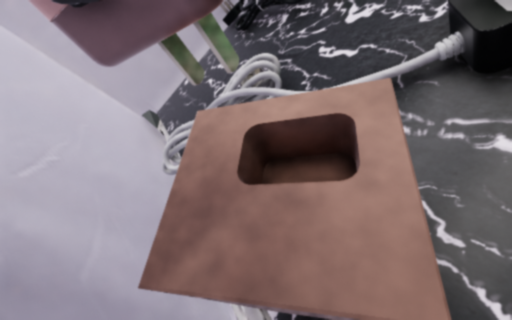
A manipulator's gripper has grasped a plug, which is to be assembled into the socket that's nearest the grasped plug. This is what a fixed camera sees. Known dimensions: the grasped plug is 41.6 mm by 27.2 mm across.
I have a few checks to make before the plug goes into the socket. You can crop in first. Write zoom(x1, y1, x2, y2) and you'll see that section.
zoom(100, 0, 410, 310)
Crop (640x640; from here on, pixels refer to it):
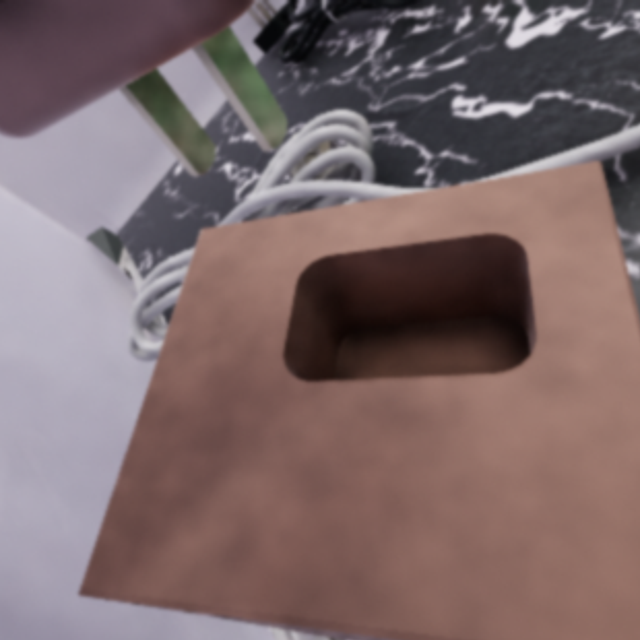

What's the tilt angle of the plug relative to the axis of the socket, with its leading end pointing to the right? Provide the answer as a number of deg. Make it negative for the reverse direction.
7

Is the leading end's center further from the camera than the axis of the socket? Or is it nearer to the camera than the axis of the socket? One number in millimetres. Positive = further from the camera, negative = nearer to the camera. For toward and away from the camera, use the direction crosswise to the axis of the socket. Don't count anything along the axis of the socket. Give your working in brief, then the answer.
Leading end at [242, 154], socket at [400, 305]
Gap along the axis ≈ 34.7 mm
Pushed straight in, it lands at [326, 303]
Its miss has a component of 34.1 px further from the camera
Scale that way ≈ 4.27 px/mm
Offset = 34.1 / 4.27 = 8.0 mm
Answer: 8.0

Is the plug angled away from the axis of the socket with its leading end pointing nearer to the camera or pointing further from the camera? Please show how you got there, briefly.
If it were straight, the plug would be seen about 60° from end-on
It's seen about 69° from end-on
Its back end leans 69 - 60 = 9° further from the camera, so its leading end points nearer to the camera
Answer: nearer

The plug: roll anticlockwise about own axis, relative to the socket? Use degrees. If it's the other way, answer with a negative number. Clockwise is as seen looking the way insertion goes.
-7

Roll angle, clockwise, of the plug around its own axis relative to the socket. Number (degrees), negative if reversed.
7

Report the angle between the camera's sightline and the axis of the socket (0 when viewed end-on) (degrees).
37

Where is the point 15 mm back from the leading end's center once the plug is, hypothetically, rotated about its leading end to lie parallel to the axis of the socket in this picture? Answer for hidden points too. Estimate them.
[180, 45]
